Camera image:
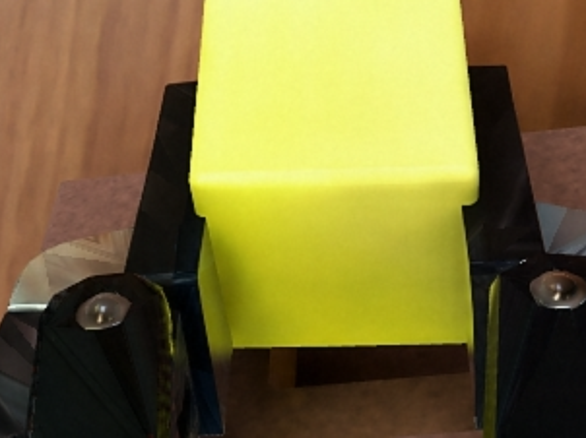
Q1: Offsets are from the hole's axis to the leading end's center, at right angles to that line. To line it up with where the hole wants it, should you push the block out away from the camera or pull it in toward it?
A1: Push out

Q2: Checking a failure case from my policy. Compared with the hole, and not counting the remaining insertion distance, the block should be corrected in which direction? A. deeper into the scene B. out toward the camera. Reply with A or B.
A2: A

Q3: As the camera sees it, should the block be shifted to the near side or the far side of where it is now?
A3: the far side

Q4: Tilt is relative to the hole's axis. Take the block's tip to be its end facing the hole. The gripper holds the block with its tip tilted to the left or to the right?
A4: The tip is tilted to the left.

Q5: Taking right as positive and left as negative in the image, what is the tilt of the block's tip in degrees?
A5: -5.1°

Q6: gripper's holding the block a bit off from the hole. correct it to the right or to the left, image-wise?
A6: to the right

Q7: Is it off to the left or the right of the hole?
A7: left

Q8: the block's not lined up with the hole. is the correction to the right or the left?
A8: to the right

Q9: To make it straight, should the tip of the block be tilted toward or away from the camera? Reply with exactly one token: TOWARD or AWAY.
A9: TOWARD
